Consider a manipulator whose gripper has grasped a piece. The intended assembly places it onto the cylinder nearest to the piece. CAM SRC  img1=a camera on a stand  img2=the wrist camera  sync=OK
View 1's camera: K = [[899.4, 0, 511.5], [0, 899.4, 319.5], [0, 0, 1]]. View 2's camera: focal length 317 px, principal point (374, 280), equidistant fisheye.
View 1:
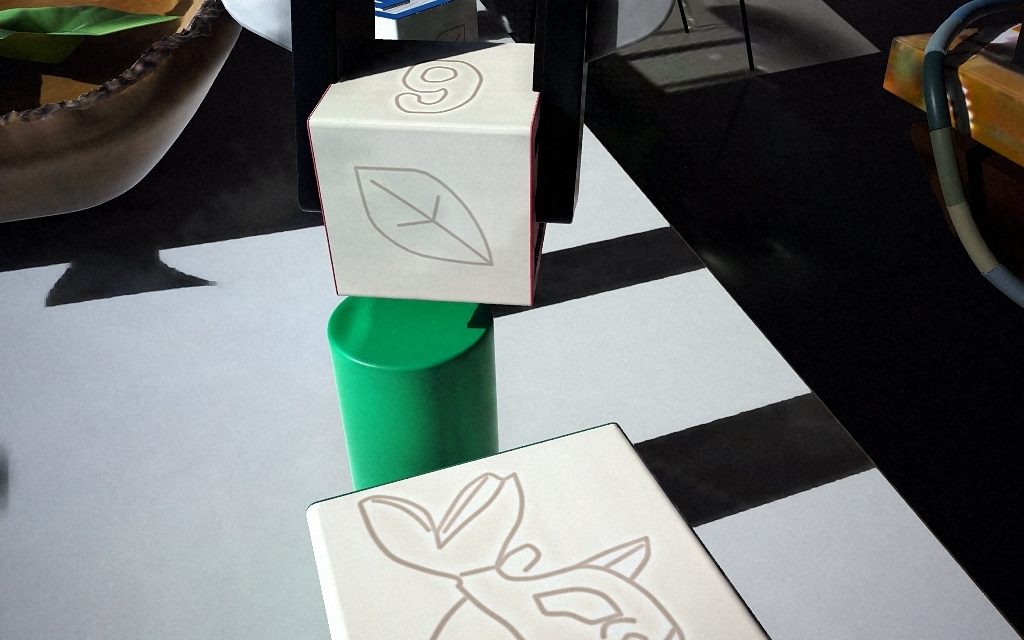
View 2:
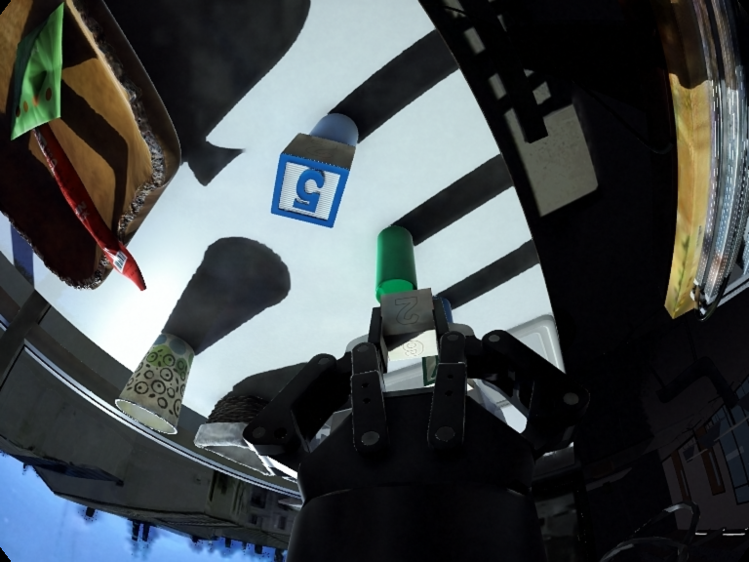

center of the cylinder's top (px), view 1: (410, 316)
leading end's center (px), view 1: (450, 249)
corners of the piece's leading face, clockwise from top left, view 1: (379, 198), (549, 207), (534, 309), (336, 298)
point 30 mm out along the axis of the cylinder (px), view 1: (394, 154)
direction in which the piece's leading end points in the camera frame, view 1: [0.01, 0.78, 0.63]
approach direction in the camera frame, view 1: [0.02, 0.83, 0.55]
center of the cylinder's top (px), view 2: (396, 295)
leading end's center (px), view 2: (408, 305)
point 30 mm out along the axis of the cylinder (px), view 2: (397, 330)
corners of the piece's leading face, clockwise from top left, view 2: (379, 293), (430, 286), (434, 315), (388, 321)
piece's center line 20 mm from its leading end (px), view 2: (410, 331)
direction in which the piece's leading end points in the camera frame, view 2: [-0.01, -0.73, 0.68]
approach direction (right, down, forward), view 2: [0.03, -0.67, 0.74]
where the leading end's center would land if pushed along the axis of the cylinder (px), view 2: (407, 291)
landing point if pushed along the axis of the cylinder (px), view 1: (454, 312)
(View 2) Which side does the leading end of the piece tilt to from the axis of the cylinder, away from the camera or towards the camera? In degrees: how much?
5 deg towards
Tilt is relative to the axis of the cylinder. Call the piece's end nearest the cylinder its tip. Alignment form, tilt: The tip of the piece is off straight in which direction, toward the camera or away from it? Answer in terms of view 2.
The tip is off straight by 5° toward the camera.
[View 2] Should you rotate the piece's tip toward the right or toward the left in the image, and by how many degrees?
Toward the right, 2°
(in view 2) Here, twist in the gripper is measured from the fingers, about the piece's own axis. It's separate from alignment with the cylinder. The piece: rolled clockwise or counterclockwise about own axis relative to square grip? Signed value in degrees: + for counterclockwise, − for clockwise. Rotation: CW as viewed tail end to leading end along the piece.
0
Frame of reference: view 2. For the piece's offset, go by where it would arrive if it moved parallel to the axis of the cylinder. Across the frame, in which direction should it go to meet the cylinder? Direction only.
left
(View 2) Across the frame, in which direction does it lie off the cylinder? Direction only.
right
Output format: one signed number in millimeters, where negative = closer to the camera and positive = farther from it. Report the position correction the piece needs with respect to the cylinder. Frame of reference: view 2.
2.9
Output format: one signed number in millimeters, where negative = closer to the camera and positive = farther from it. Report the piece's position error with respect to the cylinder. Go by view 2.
-2.9
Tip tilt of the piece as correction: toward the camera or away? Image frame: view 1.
As correction, the tip should be tilted 5° toward the camera.
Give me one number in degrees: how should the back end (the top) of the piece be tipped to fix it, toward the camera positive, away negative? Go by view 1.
-5°
